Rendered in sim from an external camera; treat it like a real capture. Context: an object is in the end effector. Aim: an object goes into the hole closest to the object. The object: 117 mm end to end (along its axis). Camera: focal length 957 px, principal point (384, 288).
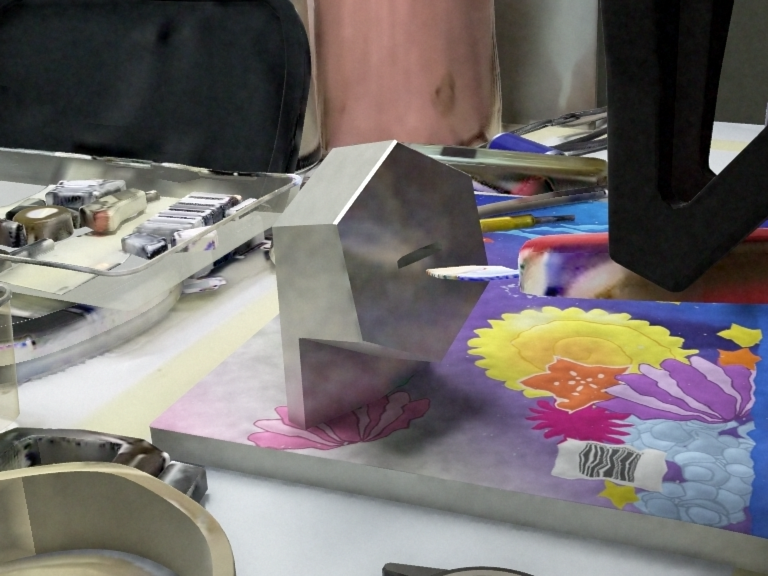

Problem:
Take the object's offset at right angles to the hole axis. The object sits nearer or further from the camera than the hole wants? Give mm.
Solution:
Further, 1 mm.
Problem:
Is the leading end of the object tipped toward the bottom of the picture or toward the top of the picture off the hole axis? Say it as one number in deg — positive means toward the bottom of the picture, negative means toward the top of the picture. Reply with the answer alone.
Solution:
0
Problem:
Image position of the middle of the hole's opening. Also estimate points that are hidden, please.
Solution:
(420, 254)
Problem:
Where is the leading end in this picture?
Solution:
(426, 271)
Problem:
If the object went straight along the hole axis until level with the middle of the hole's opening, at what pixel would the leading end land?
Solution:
(423, 271)
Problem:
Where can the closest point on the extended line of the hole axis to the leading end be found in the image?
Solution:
(423, 254)
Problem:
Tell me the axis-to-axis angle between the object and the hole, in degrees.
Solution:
4
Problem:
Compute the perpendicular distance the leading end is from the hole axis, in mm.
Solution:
4
